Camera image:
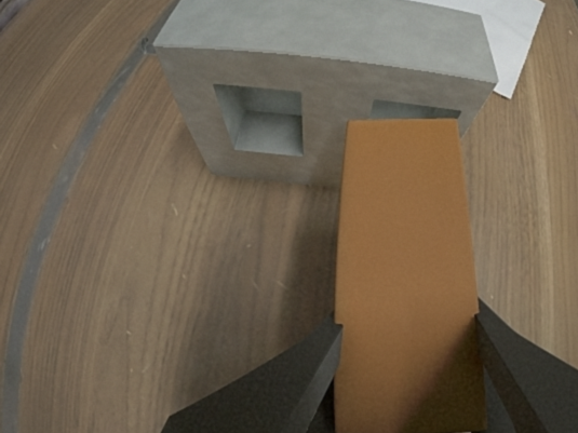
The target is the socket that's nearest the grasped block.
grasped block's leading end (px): (403, 158)
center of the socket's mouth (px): (405, 138)
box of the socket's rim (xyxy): [358, 99, 462, 167]
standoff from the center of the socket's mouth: 22.2 mm
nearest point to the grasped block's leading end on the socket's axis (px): (406, 179)
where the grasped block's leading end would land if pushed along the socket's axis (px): (402, 115)
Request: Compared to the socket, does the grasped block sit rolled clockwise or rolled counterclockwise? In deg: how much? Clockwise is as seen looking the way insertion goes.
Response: counterclockwise, 14°
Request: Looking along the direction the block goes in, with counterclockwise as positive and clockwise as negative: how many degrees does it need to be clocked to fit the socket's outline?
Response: -14°
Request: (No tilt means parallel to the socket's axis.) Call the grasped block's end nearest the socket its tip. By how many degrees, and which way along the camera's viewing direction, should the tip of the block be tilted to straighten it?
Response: 3° toward the camera
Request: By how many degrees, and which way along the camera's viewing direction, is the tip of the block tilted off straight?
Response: 3° away from the camera
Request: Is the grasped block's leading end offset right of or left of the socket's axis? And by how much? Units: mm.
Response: left, 1.2 mm
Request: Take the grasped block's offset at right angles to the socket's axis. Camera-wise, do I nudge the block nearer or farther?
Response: farther
